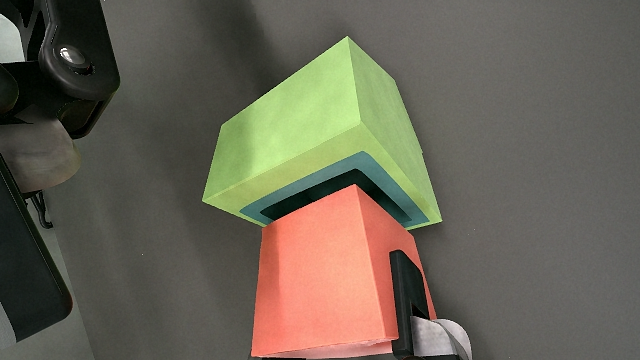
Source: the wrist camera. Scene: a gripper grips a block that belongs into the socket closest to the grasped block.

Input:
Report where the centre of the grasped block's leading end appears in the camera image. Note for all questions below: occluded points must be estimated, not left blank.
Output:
(338, 231)
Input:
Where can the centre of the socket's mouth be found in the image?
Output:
(337, 215)
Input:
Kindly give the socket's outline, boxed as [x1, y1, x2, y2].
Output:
[252, 167, 413, 243]
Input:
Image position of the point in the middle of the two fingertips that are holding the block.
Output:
(341, 267)
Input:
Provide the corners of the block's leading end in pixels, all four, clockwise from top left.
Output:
(255, 226), (355, 182), (414, 235), (327, 261)
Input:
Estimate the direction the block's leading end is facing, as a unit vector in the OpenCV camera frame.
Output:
[-0.02, -0.79, 0.62]
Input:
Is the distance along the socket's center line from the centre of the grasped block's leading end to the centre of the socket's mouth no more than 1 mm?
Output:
no
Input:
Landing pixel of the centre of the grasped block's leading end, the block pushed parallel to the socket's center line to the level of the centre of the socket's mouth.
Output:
(337, 218)
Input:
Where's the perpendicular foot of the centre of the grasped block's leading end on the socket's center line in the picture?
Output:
(338, 228)
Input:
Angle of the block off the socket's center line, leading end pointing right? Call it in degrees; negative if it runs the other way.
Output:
0
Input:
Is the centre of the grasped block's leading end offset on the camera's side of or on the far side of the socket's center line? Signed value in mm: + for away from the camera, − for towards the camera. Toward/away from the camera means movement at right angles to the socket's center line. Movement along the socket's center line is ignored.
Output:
4.0
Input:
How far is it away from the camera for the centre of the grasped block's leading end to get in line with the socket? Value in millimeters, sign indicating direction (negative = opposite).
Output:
-4.0
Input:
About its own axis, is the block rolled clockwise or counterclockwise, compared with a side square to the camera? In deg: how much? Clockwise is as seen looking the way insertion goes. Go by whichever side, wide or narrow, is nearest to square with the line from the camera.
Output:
counterclockwise, 32°
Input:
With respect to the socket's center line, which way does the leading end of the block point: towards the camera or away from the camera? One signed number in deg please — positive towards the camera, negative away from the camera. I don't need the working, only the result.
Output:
-5
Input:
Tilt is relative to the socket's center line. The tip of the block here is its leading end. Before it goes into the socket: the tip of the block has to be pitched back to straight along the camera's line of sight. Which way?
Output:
Toward the lens
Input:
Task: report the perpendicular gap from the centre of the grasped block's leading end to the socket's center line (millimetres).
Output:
4.0 mm
